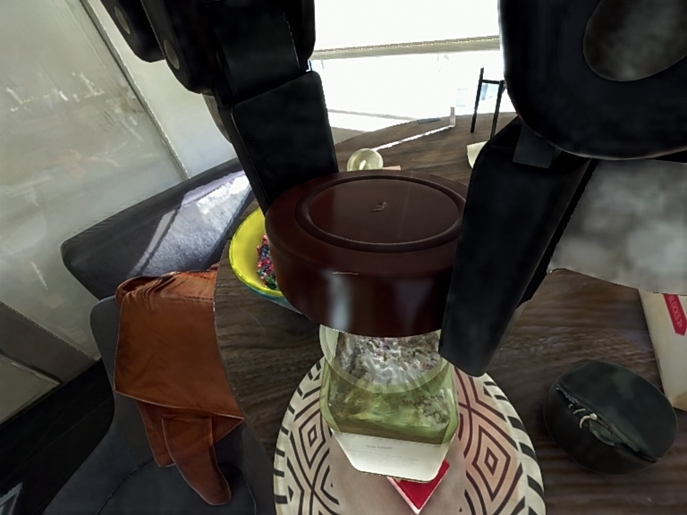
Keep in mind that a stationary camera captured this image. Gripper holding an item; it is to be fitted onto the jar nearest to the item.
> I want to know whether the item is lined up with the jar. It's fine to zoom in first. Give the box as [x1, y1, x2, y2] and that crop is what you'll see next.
[200, 110, 520, 430]
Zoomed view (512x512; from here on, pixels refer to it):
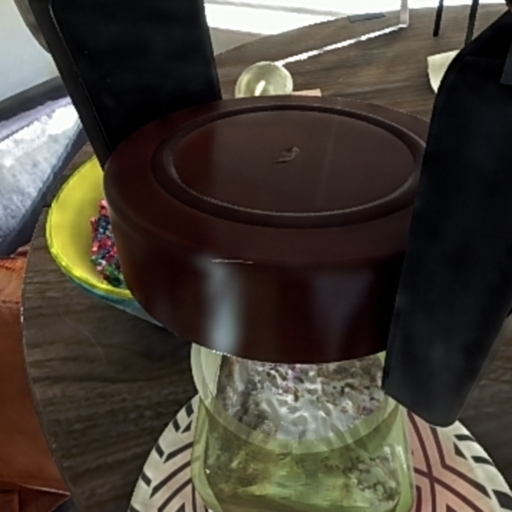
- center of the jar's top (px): (294, 342)
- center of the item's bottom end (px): (285, 233)
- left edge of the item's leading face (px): (124, 232)
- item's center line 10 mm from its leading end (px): (289, 169)
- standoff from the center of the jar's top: 28 mm
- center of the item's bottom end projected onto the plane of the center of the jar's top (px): (295, 343)
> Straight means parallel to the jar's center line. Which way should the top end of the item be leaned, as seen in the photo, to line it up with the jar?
Left
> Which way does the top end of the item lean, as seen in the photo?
Right
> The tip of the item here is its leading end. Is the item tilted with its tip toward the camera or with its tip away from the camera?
It's tilted 8° with its tip toward the camera.
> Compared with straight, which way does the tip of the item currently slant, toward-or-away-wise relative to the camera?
Toward the camera
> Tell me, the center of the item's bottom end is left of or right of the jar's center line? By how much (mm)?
0 mm
